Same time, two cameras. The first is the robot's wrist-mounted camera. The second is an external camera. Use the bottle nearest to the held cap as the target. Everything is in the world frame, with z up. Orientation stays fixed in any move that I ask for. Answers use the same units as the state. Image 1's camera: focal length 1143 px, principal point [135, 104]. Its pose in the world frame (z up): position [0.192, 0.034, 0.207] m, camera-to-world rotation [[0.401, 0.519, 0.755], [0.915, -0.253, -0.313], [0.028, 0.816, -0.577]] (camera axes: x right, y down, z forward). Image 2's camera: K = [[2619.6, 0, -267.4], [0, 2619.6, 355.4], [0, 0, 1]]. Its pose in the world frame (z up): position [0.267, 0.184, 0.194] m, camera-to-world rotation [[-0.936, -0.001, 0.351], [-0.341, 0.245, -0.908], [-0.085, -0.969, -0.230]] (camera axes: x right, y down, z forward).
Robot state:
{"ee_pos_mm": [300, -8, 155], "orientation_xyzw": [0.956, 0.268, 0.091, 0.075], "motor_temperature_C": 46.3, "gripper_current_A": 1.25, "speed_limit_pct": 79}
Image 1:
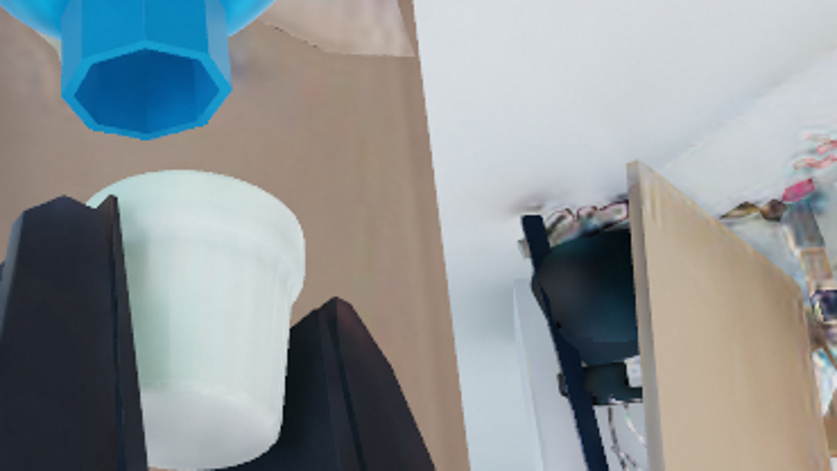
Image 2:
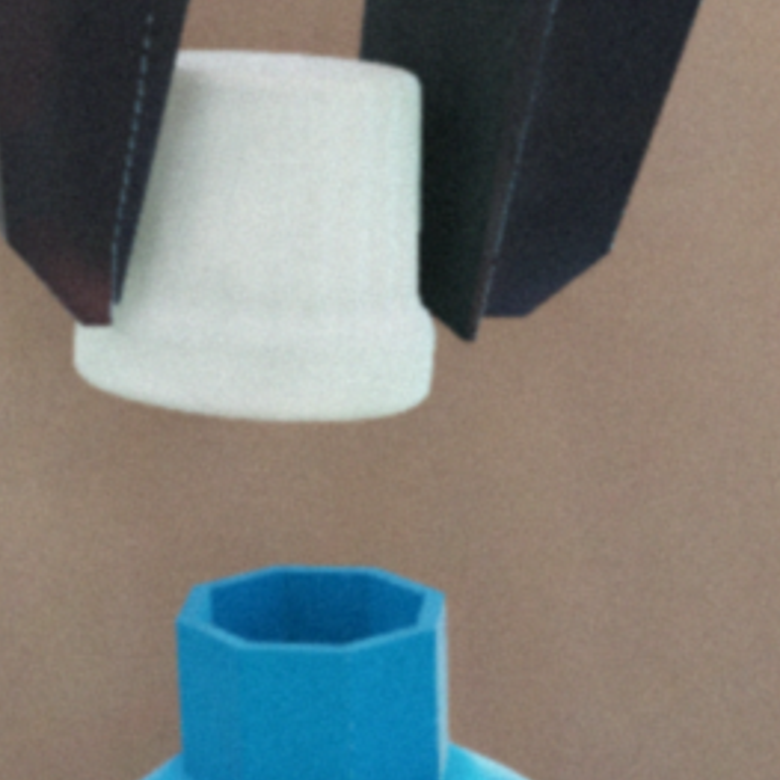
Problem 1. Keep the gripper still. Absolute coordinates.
[300, -8, 155]
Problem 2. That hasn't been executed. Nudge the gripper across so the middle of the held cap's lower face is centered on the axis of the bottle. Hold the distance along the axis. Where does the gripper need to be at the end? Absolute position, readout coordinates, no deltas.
[296, -11, 155]
